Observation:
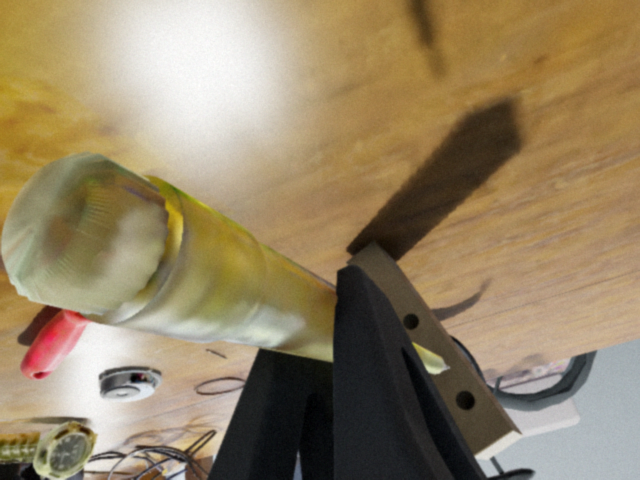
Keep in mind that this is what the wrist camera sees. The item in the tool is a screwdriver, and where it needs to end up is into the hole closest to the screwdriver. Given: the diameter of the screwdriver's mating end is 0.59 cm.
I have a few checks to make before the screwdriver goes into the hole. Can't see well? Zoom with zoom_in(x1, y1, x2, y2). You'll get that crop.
zoom_in(400, 320, 510, 430)
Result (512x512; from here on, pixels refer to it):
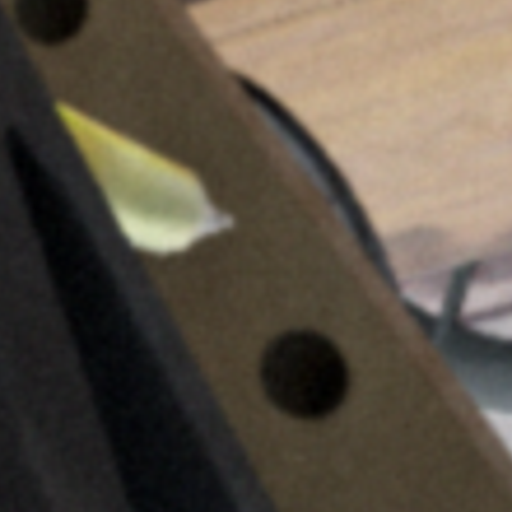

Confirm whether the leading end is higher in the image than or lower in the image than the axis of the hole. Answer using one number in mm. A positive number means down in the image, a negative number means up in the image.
-6

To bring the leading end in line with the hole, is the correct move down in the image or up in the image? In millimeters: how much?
down, 6 mm

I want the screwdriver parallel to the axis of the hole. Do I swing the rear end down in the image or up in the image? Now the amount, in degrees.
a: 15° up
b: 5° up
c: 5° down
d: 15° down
b

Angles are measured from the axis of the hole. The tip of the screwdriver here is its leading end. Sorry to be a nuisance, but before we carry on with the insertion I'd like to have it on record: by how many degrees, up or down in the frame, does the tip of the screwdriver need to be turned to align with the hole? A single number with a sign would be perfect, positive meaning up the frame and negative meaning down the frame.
-5°
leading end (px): [214, 226]
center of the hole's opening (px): [303, 373]
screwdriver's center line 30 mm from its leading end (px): [105, 185]
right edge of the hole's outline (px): [347, 370]
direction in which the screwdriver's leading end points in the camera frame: [0.45, 0.31, 0.84]

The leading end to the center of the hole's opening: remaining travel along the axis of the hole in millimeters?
Unclear from nearly end-on: probably 24 to 45 mm. A side view would help.
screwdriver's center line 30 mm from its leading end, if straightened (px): [91, 140]
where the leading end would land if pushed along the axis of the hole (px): [314, 296]
